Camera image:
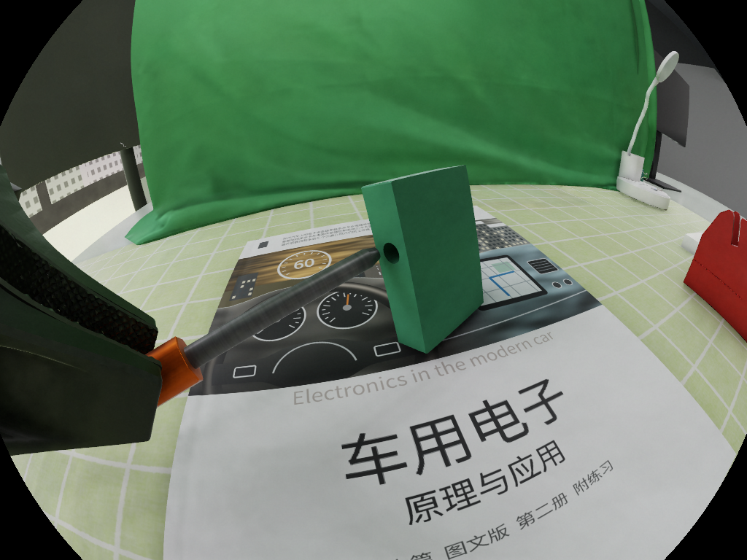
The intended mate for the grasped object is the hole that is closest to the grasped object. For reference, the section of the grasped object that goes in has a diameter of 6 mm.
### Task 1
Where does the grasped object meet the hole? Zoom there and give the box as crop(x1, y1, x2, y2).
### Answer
crop(290, 170, 430, 310)
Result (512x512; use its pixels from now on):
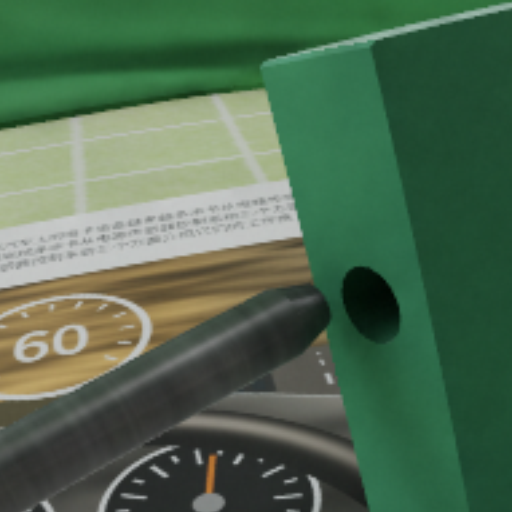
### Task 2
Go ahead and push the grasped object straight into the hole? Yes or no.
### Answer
No. Swing the grasped object's rear end 2 degrees up in the image and 4 degrees closer to the camera, pivoting on its leading end. Move the grasped object 1.9 mm down in the image and 3.4 mm closer to the camera. Then push it straight in.
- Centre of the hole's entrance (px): (370, 305)
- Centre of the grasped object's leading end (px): (315, 305)
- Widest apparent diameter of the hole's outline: 82 px
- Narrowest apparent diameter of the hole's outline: 51 px
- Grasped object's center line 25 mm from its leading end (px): (53, 447)
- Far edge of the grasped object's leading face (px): (301, 312)
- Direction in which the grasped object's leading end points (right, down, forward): [0.76, -0.45, 0.47]
